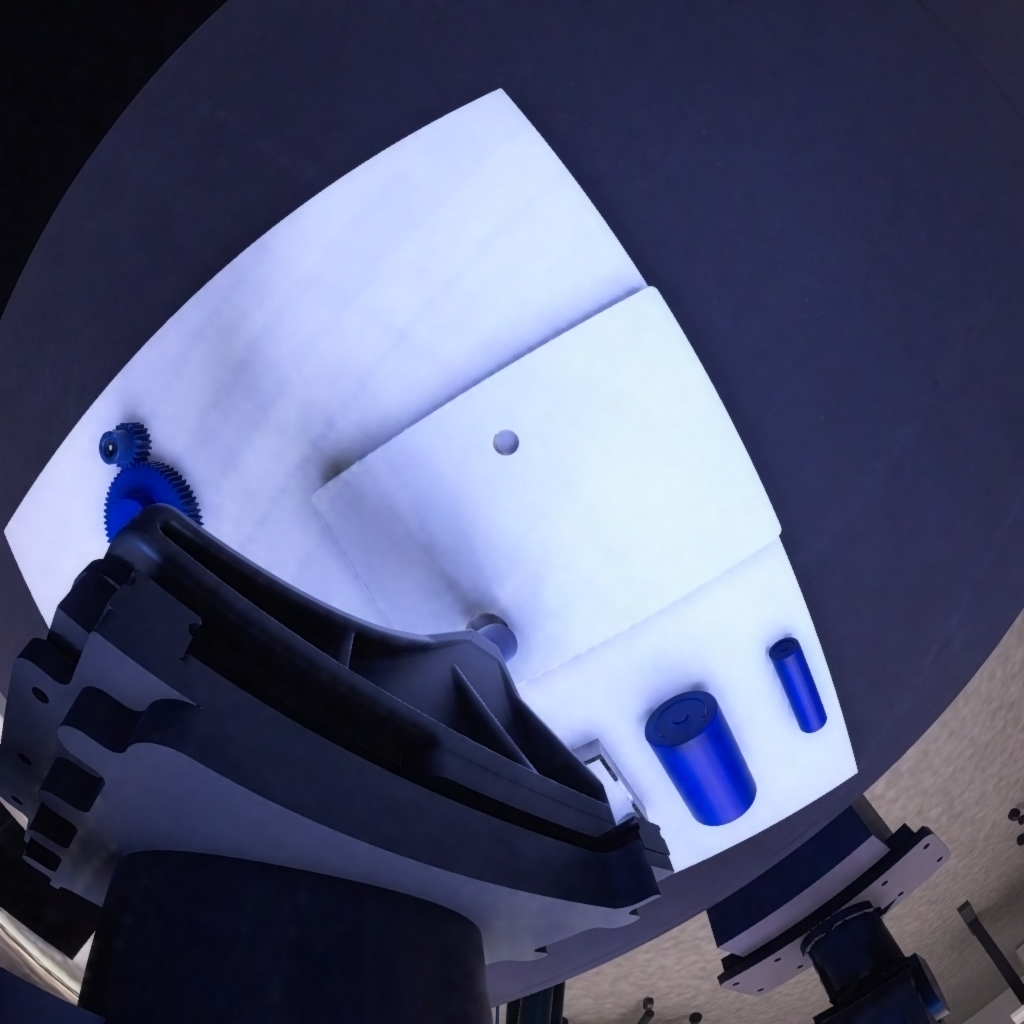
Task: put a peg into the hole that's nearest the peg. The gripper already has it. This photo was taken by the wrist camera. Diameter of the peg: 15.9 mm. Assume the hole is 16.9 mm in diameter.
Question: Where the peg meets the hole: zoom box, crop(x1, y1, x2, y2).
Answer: crop(440, 600, 550, 710)
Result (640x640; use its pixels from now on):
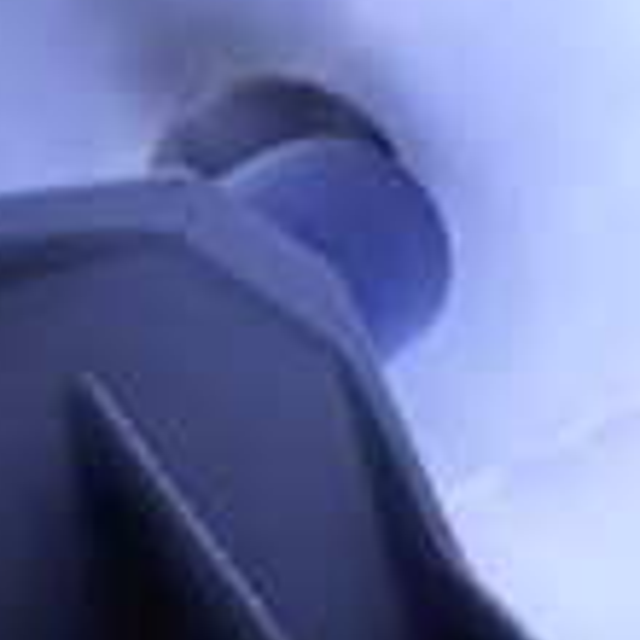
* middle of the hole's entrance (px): (275, 199)
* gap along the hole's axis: 4 mm
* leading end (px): (335, 255)
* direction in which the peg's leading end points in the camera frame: [0.30, 0.02, 0.96]
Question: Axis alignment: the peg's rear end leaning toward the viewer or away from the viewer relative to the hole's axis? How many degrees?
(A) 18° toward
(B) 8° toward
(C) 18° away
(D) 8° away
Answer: B
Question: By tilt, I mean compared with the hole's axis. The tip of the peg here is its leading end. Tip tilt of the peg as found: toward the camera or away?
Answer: As found, the tip is tilted 8° away from the camera.
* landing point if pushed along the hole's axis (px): (340, 230)
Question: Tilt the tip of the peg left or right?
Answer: Left
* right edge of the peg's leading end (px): (451, 288)
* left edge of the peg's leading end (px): (222, 221)
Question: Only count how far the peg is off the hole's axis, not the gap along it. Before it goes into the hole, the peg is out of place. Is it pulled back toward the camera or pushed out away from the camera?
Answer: Pushed out
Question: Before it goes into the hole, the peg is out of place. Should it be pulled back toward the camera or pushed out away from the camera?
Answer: Pulled back
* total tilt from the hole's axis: 18°
